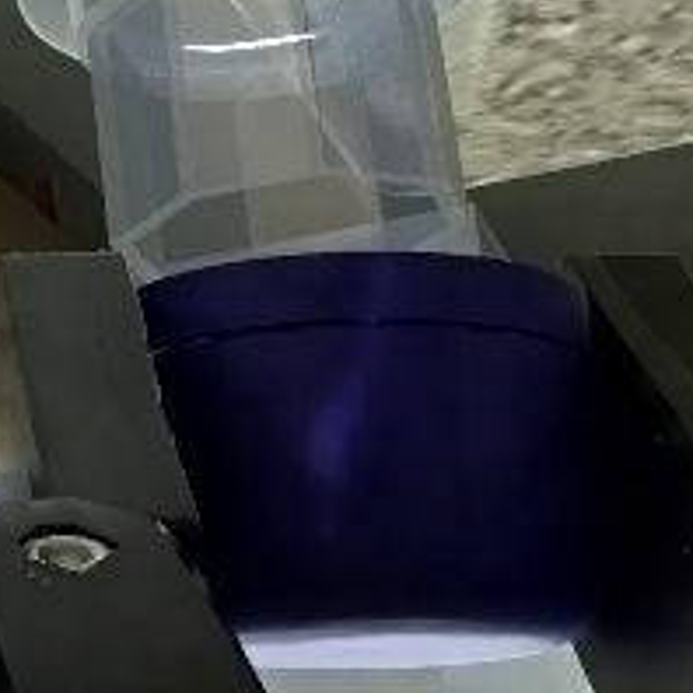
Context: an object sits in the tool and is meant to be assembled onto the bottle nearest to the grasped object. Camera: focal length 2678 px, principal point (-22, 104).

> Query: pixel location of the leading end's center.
(345, 310)

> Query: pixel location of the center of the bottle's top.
(290, 235)

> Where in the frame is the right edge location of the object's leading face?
(587, 301)

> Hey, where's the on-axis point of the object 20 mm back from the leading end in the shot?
(360, 638)

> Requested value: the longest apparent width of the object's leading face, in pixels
479 px

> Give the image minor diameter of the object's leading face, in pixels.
111 px

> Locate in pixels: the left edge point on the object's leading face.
(109, 318)

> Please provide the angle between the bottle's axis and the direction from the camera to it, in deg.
70°

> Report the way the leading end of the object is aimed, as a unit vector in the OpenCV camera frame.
[0.00, -0.95, 0.31]

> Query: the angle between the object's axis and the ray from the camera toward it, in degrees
77°

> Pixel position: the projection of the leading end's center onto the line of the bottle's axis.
(306, 350)

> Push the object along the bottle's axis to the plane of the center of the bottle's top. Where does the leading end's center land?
(328, 190)

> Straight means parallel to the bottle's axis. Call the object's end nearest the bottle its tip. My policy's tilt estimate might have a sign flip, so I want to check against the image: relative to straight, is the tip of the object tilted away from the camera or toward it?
The tip is tilted toward the camera.

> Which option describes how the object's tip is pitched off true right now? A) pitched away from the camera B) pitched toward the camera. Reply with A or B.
B

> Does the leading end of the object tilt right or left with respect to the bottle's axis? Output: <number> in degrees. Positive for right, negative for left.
5

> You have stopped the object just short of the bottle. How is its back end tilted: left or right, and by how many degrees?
Left, 5°

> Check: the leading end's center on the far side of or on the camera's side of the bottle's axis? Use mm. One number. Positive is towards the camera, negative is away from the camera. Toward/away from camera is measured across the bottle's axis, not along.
7.3
